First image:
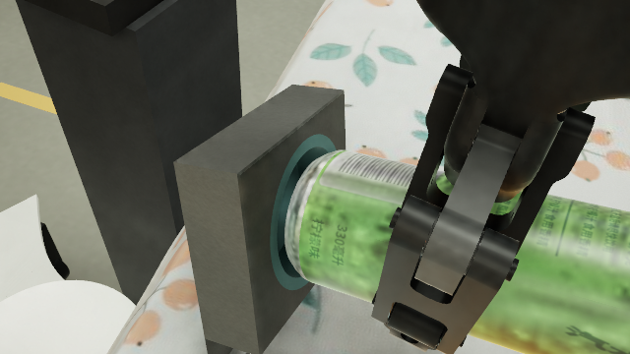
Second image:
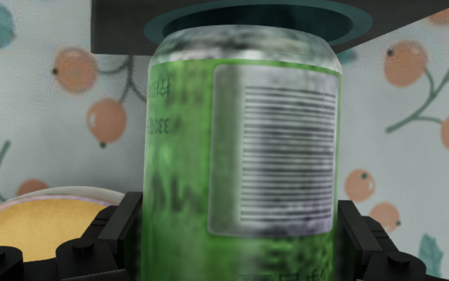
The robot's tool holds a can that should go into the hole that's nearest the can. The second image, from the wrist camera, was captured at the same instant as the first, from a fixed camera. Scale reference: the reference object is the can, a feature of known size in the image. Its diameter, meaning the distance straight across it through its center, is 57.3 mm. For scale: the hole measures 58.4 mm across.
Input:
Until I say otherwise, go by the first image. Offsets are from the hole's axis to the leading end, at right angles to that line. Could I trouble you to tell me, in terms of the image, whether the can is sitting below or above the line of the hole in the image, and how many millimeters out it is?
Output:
Above, 0.6 mm
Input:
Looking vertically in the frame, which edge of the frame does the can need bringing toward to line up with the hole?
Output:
The bottom edge
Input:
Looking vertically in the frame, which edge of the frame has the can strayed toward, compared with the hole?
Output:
The top edge
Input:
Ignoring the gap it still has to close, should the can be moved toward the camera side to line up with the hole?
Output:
No
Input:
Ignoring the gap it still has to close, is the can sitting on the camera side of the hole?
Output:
Yes
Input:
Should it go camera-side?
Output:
No.
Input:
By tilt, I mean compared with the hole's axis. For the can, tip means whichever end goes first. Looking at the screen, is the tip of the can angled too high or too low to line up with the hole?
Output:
Too high
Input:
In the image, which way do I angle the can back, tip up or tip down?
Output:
Tip down
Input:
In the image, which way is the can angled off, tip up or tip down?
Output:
Tip up
